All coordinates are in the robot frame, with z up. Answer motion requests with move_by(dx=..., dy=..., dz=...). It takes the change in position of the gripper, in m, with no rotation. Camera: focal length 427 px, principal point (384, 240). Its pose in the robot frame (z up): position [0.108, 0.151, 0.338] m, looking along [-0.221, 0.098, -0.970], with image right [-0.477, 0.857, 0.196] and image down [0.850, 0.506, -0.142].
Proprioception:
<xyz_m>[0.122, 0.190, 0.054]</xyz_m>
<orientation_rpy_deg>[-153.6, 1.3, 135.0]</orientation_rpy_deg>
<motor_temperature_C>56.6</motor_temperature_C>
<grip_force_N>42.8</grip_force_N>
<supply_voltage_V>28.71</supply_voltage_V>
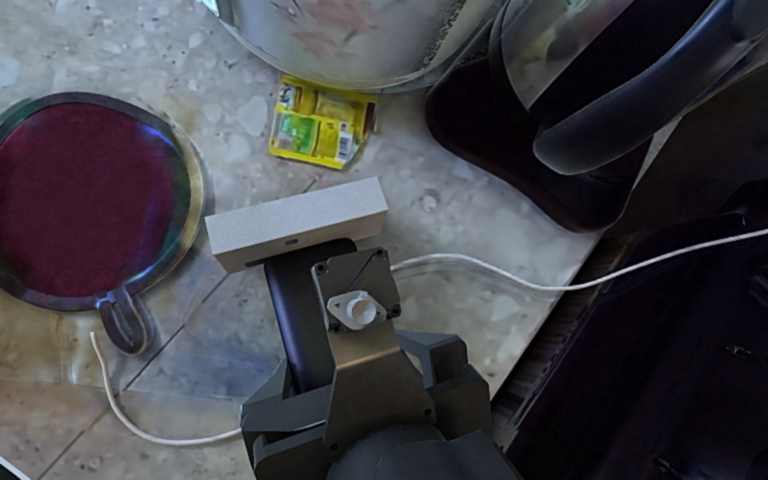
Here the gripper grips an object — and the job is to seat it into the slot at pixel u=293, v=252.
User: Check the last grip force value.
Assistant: 42.8 N
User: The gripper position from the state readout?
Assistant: [0.122, 0.190, 0.054]
